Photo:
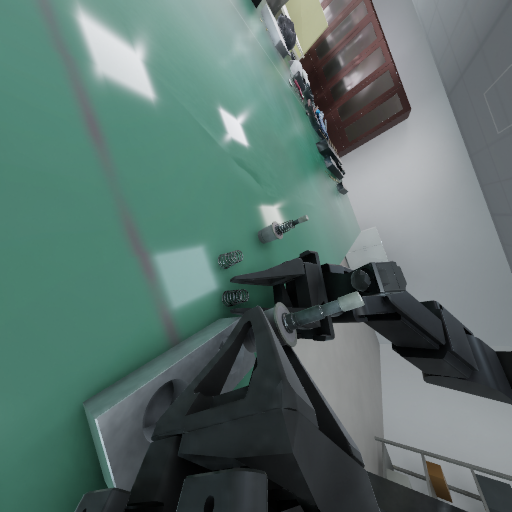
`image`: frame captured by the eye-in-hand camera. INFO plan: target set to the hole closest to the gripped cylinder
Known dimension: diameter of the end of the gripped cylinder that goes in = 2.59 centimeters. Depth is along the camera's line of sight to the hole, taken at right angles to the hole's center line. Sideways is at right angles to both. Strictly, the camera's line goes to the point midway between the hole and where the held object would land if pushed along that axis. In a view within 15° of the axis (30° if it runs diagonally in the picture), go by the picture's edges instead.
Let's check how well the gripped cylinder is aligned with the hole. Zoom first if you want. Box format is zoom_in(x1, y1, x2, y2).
zoom_in(160, 200, 400, 440)
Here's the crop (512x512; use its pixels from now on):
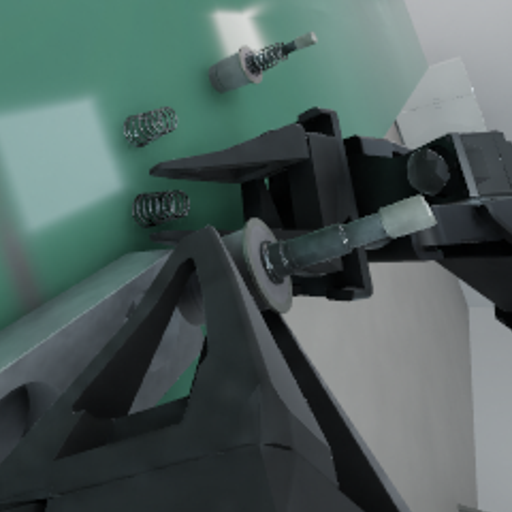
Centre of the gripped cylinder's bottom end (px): (191, 289)
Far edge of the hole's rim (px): (178, 327)
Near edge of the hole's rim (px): (123, 328)
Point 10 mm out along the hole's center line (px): (170, 329)
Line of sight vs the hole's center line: 42 degrees
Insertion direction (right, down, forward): [-0.76, 0.28, 0.59]
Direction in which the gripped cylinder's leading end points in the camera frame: [-0.81, 0.44, 0.37]
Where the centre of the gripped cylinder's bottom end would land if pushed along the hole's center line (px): (149, 289)
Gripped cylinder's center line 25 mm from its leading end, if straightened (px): (248, 288)
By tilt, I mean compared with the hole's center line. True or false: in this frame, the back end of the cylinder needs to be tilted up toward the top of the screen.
False
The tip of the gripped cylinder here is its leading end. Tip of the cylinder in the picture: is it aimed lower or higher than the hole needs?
lower
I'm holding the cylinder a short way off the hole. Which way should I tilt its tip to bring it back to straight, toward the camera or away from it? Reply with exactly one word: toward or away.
away
